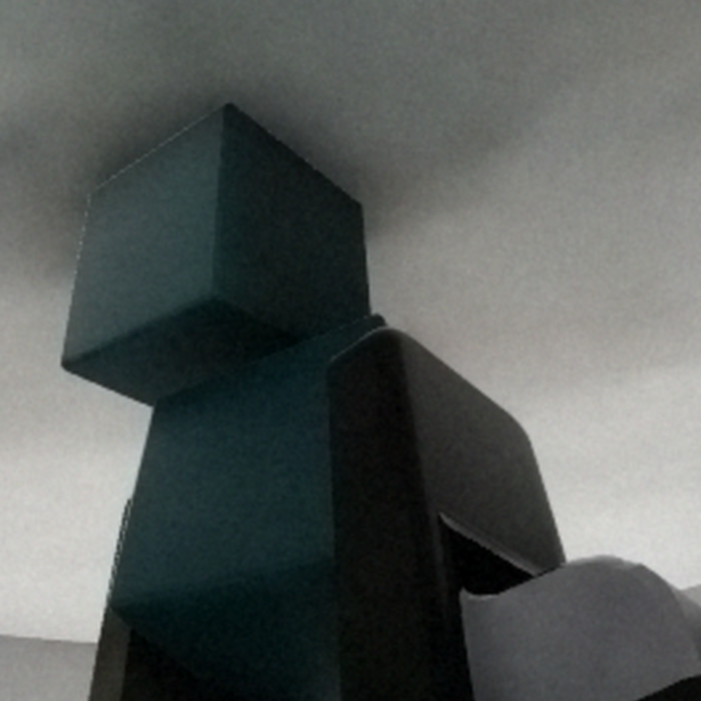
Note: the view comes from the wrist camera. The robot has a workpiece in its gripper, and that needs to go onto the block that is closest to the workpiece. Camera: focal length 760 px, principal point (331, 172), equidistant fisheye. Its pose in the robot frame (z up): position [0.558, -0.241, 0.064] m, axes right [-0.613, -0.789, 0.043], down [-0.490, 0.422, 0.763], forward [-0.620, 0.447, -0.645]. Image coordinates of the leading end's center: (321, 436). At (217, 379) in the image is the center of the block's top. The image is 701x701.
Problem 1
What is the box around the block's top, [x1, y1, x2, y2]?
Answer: [54, 294, 381, 436]
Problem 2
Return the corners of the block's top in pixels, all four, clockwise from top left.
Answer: (54, 369), (216, 294), (381, 382), (218, 436)
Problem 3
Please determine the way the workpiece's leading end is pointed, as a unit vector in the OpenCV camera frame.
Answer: [-0.01, -0.45, 0.89]
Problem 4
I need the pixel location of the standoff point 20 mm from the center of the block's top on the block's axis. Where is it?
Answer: (212, 557)
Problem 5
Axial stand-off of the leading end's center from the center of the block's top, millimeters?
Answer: 7 mm
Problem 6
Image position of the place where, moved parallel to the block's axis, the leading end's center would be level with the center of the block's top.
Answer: (319, 375)
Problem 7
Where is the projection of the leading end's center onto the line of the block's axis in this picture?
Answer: (215, 439)
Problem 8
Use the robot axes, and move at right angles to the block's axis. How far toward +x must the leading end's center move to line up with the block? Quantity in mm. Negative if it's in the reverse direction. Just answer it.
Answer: 7
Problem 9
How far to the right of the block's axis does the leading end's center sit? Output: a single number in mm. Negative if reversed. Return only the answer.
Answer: 11
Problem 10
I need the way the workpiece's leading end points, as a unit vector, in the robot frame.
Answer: [-0.33, 0.22, -0.92]
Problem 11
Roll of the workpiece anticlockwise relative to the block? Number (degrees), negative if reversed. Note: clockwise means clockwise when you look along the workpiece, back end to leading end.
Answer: -11
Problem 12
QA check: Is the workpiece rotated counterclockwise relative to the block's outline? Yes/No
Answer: No
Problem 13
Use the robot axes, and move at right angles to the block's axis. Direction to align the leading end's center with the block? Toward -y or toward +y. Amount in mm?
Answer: 9 mm +y
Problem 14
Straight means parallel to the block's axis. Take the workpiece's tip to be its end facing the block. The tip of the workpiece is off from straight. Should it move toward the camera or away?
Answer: toward
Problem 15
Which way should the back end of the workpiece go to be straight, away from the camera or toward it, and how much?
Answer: Away from the camera, 23 degrees.
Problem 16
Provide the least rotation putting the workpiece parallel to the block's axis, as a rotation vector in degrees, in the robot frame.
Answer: [-13, -19, 0]
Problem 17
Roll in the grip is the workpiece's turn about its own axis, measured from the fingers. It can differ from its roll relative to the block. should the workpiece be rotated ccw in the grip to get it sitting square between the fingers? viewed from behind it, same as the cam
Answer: yes
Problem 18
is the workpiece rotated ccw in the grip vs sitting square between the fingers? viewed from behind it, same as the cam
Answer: no
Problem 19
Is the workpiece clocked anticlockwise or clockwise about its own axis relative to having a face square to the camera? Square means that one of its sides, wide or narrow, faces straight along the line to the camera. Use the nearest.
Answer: anticlockwise
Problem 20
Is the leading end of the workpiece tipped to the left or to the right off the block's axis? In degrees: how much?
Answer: 3 degrees right
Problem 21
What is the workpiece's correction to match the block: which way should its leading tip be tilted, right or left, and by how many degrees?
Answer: Left, 3 degrees
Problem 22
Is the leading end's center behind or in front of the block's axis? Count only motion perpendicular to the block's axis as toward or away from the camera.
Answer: in front
